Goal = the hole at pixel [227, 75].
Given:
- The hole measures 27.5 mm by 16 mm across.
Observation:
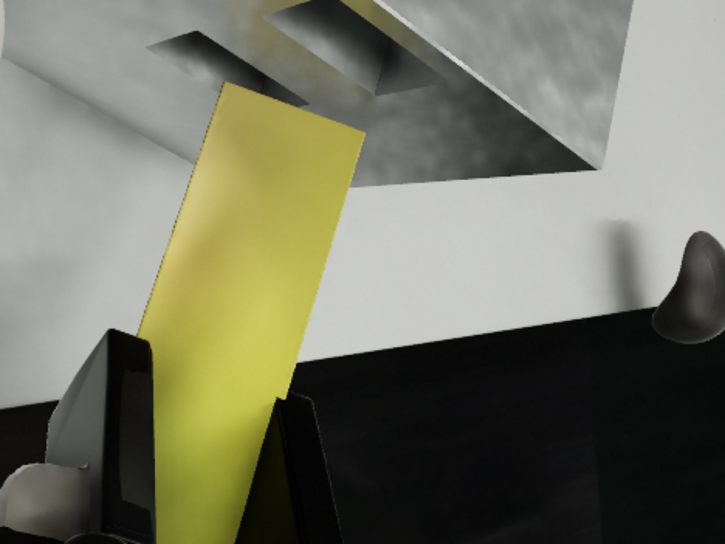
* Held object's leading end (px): [291, 110]
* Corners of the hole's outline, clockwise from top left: [141, 45], [197, 30], [313, 105], [253, 115]
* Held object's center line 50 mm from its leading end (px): [195, 404]
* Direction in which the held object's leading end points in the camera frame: [0.32, -0.91, 0.26]
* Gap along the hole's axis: 5 mm
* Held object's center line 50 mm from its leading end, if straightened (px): [203, 405]
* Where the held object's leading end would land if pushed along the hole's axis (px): [298, 86]
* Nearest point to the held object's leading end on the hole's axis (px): [220, 99]

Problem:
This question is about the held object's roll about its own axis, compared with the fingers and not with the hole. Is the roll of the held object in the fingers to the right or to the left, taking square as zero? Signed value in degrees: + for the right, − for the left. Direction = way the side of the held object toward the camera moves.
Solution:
-15

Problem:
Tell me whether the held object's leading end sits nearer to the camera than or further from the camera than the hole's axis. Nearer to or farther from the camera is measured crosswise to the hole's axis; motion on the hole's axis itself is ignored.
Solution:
Nearer

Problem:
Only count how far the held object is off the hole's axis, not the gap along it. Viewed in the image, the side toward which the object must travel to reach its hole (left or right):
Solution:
Left

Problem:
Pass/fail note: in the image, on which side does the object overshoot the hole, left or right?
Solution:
Right

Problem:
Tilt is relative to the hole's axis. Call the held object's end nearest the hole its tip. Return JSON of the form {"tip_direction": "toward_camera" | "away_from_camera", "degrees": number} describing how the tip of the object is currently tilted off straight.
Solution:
{"tip_direction": "toward_camera", "degrees": 5}

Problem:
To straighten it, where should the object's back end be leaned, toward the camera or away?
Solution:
It should be leaned toward the camera.

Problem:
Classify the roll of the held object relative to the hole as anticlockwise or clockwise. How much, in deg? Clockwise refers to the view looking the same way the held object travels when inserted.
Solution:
Anticlockwise, 31°

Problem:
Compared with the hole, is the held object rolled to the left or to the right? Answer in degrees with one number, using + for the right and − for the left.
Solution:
-31

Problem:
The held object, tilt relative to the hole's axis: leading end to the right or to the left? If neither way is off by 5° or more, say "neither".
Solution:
neither
